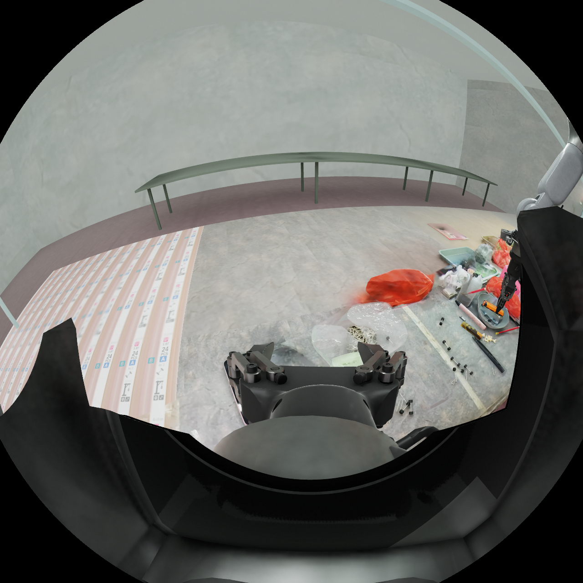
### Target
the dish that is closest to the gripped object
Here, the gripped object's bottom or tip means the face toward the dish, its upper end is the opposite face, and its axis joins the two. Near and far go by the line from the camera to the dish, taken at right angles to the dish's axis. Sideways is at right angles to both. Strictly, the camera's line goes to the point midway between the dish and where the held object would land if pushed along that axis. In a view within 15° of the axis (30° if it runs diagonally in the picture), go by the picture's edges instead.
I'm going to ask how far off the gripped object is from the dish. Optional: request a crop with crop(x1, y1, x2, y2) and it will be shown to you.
crop(440, 270, 540, 370)
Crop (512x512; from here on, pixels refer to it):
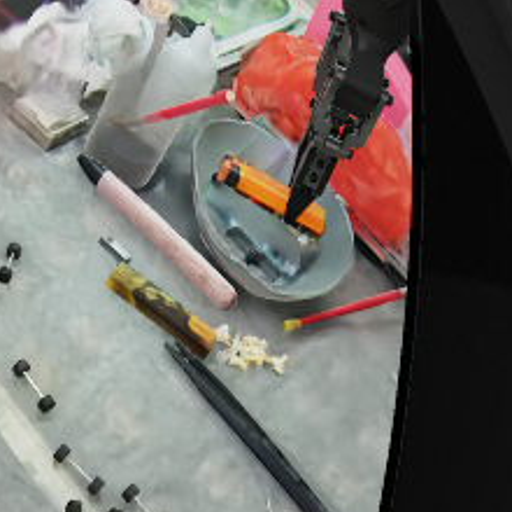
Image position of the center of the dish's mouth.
[271, 202]
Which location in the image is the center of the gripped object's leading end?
[269, 201]
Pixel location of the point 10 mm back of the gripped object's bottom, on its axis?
[276, 189]
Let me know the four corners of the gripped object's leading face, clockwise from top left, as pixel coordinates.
[220, 161], [320, 222], [317, 243], [216, 180]
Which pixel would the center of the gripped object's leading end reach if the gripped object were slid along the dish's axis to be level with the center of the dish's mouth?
[269, 202]
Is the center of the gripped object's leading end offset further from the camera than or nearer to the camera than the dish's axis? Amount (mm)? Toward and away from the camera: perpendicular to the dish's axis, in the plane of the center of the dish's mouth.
Hard to tell from this view: somewhere between 8.0 mm nearer and 5.0 mm further. I'd look again from closer, or from another side.
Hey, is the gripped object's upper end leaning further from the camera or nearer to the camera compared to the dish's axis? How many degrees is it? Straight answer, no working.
0°
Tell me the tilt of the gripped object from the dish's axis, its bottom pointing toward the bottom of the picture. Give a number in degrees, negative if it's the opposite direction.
0
